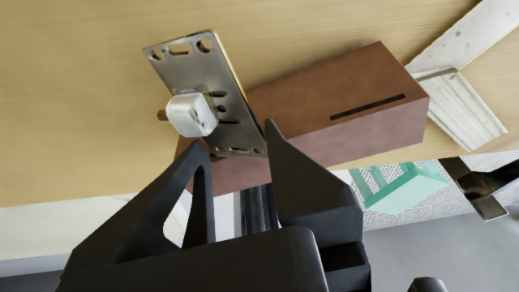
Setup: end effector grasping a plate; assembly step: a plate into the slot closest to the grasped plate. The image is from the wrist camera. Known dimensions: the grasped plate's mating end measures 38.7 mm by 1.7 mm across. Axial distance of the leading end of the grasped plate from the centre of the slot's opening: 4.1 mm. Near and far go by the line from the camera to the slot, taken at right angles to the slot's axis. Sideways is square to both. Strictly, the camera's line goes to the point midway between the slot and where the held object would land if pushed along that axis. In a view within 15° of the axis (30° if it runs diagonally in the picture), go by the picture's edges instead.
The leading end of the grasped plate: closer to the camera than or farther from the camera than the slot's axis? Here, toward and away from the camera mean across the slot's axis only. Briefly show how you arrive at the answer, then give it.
Leading end at [242, 157], slot at [237, 147]
Gap along the axis ≈ 4.1 mm
Pushed straight in, it lands at [245, 161]
Its miss has a component of 15.9 px closer to the camera
Scale that way ≈ 1.12 px/mm
Offset = 15.9 / 1.12 = 14.2 mm
Answer: closer

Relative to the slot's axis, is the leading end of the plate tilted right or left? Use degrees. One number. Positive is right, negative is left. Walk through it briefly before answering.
Leading end at [242, 157]
50 mm back along its center line: [203, 87]
If it were straight, that would be at [196, 91]
The difference has a component of 8.0 px right
At about 2.27 px/mm, that's 8.0 / 2.27 = 3.5 mm
Its tail end leans asin(3.5 / 50) = 4° that way, so its leading end points left
Answer: -4

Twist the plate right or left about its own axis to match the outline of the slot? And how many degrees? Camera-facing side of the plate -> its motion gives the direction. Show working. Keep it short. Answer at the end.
Across its leading end, its midline runs from [217, 155] to [271, 158]
Matched to the slot, that would run from [214, 164] to [272, 149]
So it's rolled about 21° left
Answer: right, 21°

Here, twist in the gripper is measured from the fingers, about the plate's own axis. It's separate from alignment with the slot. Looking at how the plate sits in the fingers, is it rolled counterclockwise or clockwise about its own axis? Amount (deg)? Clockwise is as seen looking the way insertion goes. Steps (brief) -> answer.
Across its leading end, its midline runs from [217, 155] to [271, 158]
Square in the fingers, that would run from [214, 165] to [272, 148]
So it's rolled about 23° clockwise
Answer: clockwise, 23°
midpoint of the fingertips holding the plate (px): [235, 137]
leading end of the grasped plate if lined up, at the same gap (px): [235, 143]
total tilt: 4°
